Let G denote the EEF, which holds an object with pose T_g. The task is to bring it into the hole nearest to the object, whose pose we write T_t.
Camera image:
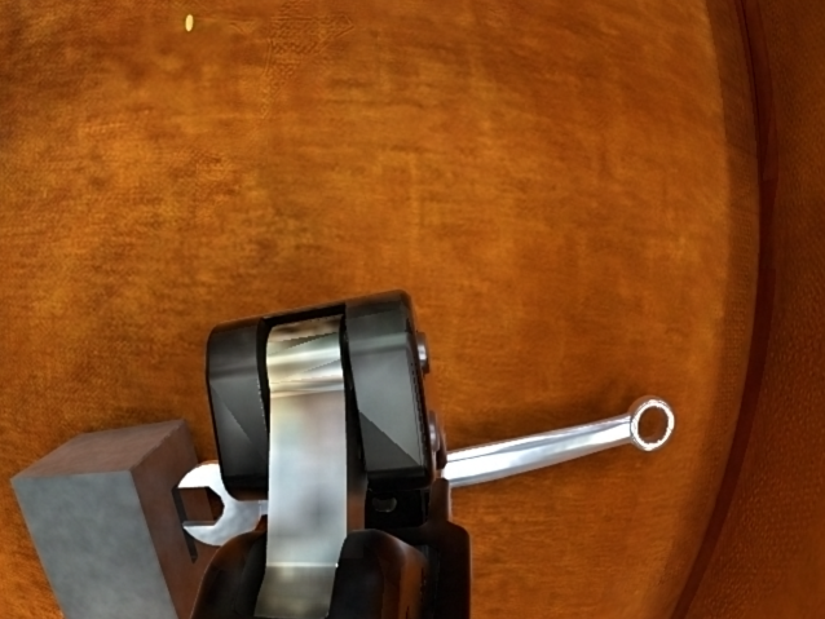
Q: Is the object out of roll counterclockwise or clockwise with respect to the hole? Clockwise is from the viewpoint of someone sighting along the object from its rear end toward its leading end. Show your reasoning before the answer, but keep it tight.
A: Across its leading end, its midline runs from (175, 483) to (184, 530)
Matched to the hole, that would run from (174, 485) to (185, 528)
So it's rolled about 9° clockwise
Answer: clockwise

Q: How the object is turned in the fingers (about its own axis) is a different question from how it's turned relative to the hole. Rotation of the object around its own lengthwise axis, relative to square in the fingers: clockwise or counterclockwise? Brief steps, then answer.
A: Across its leading end, its midline runs from (175, 483) to (184, 530)
Square in the fingers, that would run from (174, 484) to (185, 528)
So it's rolled about 8° clockwise
Answer: clockwise

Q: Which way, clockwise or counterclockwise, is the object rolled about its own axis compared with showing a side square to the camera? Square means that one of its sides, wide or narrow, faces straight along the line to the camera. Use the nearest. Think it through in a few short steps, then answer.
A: Across its leading end, its midline runs from (175, 483) to (184, 530)
Square to the camera, that would run from (177, 482) to (182, 531)
So it's rolled about 17° counterclockwise
Answer: counterclockwise

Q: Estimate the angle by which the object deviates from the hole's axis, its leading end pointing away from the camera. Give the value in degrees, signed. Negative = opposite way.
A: -6

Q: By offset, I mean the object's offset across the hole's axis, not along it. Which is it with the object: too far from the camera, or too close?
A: Too close to the camera, 4.5 mm.

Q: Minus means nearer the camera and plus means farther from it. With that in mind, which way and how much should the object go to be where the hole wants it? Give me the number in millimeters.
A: +4.5 mm
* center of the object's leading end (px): (179, 507)
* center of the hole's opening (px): (185, 524)
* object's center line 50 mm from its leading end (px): (332, 489)
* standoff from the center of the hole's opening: 0.7 mm
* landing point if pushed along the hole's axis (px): (178, 507)
